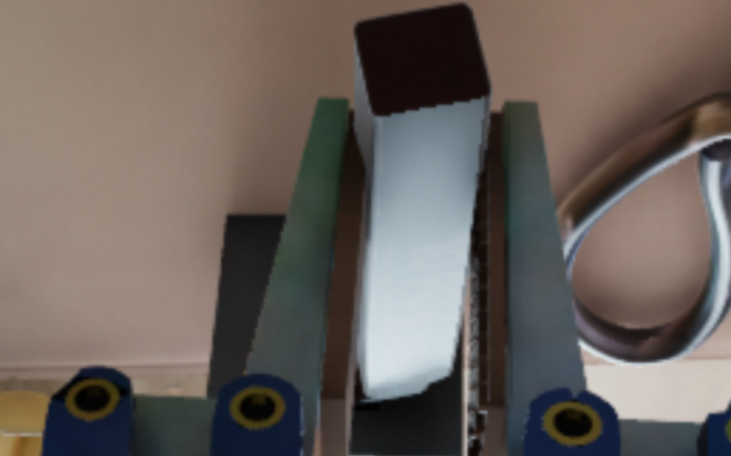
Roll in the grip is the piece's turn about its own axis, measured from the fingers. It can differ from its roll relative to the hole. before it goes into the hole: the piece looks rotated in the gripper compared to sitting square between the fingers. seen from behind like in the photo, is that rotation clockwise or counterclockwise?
counterclockwise
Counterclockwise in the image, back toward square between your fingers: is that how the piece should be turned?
No
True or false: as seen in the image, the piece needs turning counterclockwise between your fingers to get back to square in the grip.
False
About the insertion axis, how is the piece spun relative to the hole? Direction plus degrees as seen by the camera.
CCW 13°
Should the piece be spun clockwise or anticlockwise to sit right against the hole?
clockwise
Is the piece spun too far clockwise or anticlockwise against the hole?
anticlockwise
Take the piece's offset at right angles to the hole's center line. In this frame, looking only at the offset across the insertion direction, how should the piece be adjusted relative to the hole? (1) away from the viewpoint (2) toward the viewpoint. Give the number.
1
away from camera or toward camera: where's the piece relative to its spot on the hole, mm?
toward camera, 1.5 mm
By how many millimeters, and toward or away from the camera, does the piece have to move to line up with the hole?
1.5 mm away from the camera.
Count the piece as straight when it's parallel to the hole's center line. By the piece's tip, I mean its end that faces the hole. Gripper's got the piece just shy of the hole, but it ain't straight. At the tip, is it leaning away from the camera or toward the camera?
Away
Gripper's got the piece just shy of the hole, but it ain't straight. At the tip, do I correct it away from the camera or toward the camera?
Toward
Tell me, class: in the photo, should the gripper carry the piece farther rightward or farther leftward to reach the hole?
It should carry it farther leftward.
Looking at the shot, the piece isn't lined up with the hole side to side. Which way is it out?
Right
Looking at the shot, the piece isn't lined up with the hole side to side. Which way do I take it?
Left
